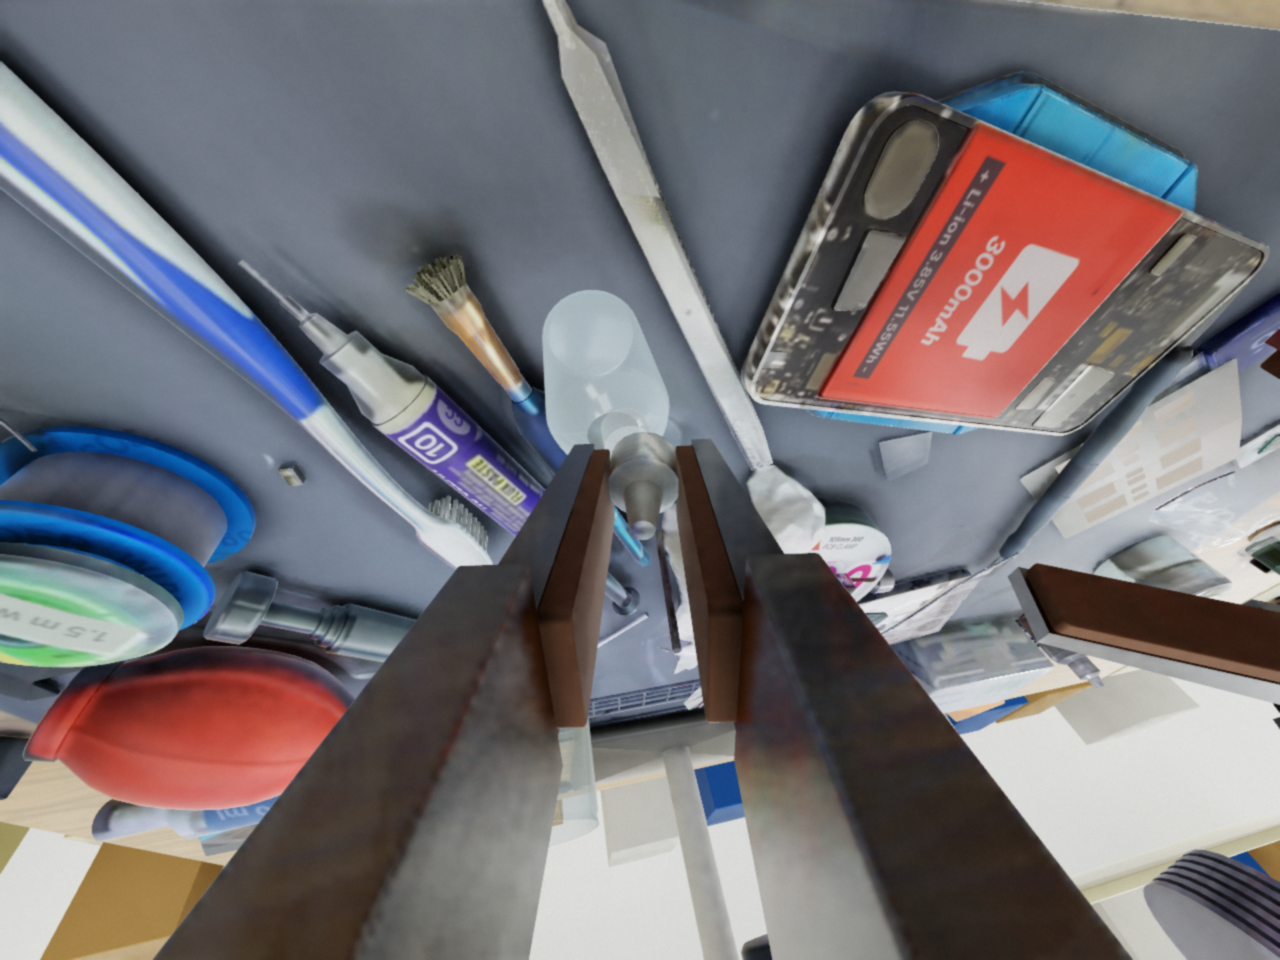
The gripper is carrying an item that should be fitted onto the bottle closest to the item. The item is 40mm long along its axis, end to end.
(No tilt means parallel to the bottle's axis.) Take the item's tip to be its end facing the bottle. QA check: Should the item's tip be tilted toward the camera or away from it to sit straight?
The tip should be tilted 10° toward the camera.
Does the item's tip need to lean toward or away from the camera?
It needs to lean toward the camera.
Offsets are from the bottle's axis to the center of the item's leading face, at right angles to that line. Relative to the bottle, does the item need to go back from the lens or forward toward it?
Forward toward the lens, 1 mm.
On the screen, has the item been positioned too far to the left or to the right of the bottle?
It has been positioned too far to the right.
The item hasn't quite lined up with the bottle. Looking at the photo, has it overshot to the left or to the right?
It has overshot to the right.
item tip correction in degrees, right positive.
-10
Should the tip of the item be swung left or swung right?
It should be swung left.
